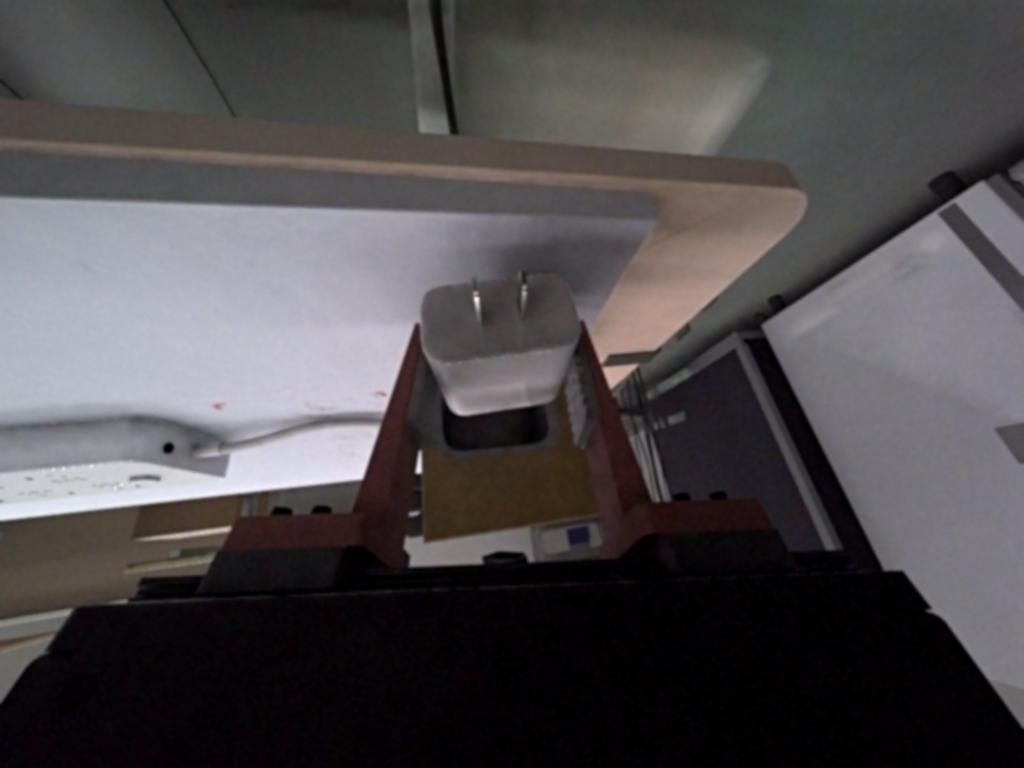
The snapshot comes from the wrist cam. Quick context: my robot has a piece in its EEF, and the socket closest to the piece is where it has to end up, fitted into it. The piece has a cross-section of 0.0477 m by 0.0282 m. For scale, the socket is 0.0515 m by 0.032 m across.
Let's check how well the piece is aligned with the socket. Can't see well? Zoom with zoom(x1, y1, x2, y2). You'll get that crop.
zoom(370, 210, 640, 480)
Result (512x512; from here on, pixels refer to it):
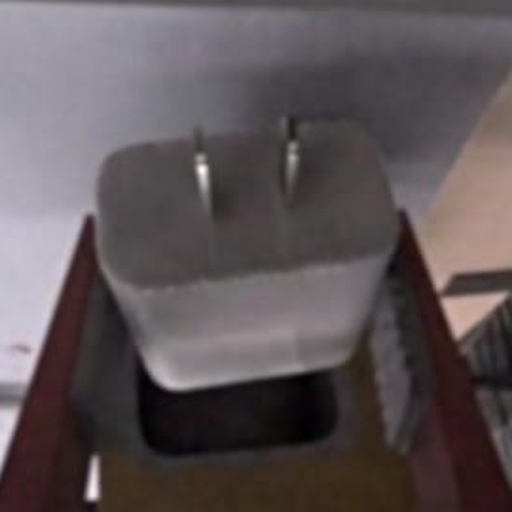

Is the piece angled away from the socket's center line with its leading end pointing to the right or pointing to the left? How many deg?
Right, 9°

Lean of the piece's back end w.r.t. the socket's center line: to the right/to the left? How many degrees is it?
Left, 9°

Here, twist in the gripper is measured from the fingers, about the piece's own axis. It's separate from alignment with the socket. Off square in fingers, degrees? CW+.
-8°

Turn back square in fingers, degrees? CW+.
+8°

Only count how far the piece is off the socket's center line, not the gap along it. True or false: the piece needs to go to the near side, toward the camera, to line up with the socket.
True

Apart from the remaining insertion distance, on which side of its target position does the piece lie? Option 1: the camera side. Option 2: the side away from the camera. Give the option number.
2

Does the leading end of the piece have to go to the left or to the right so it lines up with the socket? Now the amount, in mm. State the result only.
Right, 4 mm

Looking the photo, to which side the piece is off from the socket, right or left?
Left
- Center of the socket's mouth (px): (238, 388)
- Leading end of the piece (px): (249, 324)
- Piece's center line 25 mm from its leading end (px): (247, 270)
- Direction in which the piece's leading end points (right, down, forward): [-0.02, 0.41, 0.91]
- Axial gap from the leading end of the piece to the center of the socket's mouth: 22 mm
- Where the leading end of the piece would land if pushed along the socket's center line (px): (236, 358)
